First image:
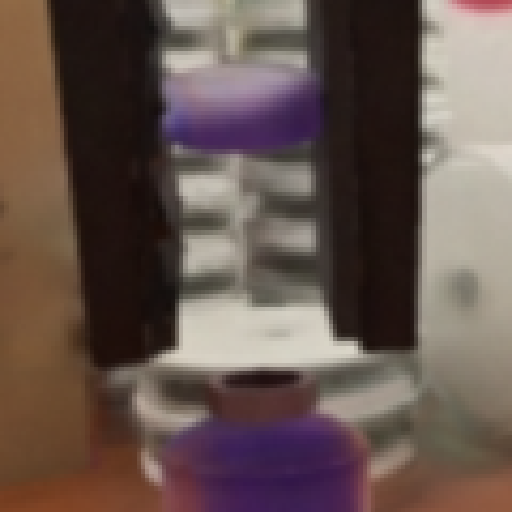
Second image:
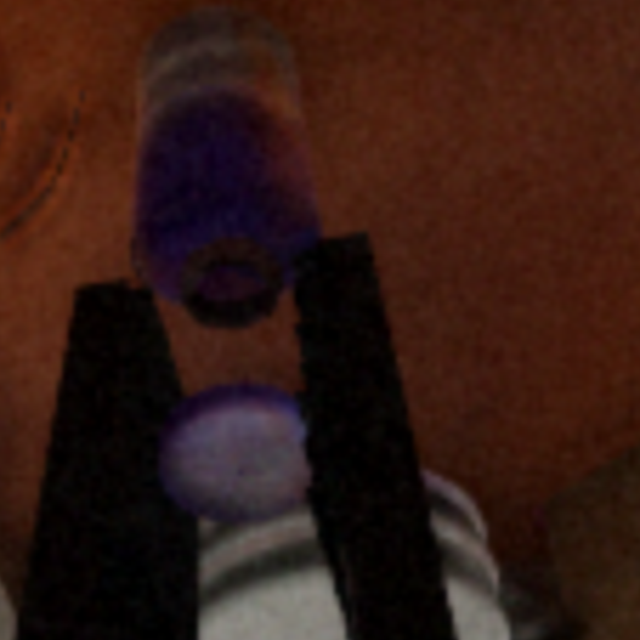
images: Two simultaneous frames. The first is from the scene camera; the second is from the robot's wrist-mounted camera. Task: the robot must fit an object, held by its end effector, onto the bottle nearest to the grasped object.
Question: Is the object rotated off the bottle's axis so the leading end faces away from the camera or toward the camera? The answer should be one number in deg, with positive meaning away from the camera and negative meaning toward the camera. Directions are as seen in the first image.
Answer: 12.9
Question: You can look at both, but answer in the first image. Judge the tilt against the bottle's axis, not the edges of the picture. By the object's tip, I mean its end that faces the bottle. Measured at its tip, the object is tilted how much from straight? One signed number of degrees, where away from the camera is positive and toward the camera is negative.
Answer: +12.9°
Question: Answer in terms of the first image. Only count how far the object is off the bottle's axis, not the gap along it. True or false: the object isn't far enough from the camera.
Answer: True
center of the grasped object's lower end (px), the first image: [243, 136]
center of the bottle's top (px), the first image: [261, 378]
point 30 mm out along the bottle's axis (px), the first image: [248, 131]
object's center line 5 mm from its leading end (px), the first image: [240, 93]
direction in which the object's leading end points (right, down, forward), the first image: [0.08, 0.95, 0.30]
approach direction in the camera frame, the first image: [0.06, 1.00, 0.08]
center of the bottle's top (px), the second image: [230, 294]
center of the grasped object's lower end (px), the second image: [239, 435]
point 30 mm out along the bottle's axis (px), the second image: [244, 473]
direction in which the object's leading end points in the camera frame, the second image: [0.01, -0.33, 0.94]
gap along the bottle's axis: 29.7 mm
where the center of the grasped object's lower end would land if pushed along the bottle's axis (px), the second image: [225, 258]
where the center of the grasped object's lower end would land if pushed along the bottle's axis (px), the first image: [256, 392]
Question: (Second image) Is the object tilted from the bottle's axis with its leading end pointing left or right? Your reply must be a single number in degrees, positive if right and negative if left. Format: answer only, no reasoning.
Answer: 2.2
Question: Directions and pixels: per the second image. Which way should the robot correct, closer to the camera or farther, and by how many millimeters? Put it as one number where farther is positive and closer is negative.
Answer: +6.5 mm
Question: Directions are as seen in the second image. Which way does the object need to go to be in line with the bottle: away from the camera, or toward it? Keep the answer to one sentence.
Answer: It needs to go away from the camera.
